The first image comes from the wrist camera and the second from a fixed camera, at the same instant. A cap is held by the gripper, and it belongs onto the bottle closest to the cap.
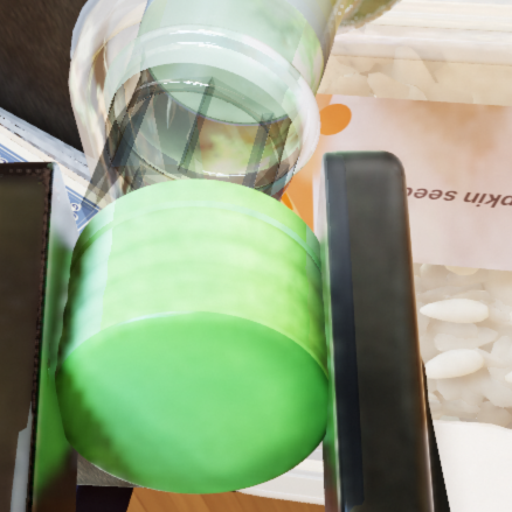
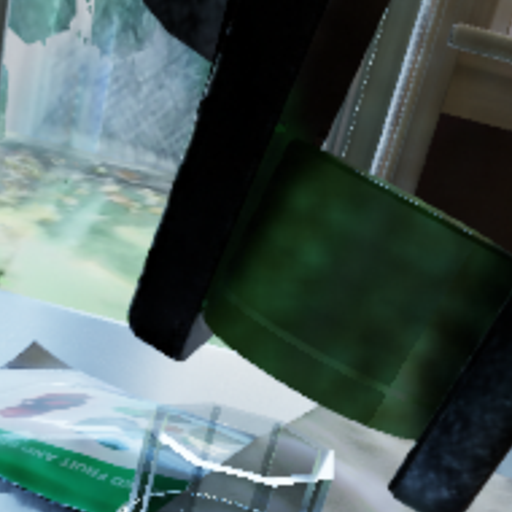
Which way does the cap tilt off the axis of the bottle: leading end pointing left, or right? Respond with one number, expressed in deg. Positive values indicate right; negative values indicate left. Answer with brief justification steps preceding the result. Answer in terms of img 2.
Leading end at [316, 374]
10 mm back along its center line: [368, 280]
If it were straight, that would be at [347, 272]
The difference has a component of 22.8 px right
At about 10.58 px/mm, that's 22.8 / 10.58 = 2.2 mm
Its back end leans asin(2.2 / 10) = 13° that way, so its leading end points left
=> -13
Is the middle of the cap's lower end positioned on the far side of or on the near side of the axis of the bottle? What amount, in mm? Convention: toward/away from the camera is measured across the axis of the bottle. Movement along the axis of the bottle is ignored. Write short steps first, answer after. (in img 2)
Img 2: leading end at [316, 374], bottle at [242, 440]
Img 1: leading end at [199, 276], bottle at [174, 229]
Let g be the gap along the axis, d the offset away from img 2's camera, and s the offset to the right in img 2
s ≈ 5.2 mm
In img 2 it looks 8.2 mm out along the axis: 0.94 g + 0.34 d - 0.01 s = 8.2
In img 1 it looks 3.7 mm out along the axis: 0.77 g - 0.57 d - 0.28 s = 3.7
Solving: g = 8.1 mm, d = 1.9 mm
=> far side, 1.9 mm
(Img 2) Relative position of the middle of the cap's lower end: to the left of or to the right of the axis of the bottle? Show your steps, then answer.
Leading end at [316, 374], bottle at [242, 440]
Gap along the axis ≈ 8.1 mm
Pushed straight on, it lands at [293, 448]
Its miss has a component of 50.9 px right
Scale that way ≈ 9.72 px/mm
Offset = 50.9 / 9.72 = 5.2 mm
=> right
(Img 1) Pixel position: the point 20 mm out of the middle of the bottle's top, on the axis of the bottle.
[124, 381]
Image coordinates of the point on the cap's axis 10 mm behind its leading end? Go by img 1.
[196, 349]
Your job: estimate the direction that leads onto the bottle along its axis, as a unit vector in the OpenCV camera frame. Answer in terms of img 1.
[0.20, -0.74, 0.64]
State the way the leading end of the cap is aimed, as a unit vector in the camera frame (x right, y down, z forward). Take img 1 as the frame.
[0.00, -0.67, 0.74]
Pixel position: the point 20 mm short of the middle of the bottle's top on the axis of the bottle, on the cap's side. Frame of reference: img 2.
[298, 240]
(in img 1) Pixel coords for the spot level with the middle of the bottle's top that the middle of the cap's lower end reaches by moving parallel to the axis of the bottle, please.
[217, 217]
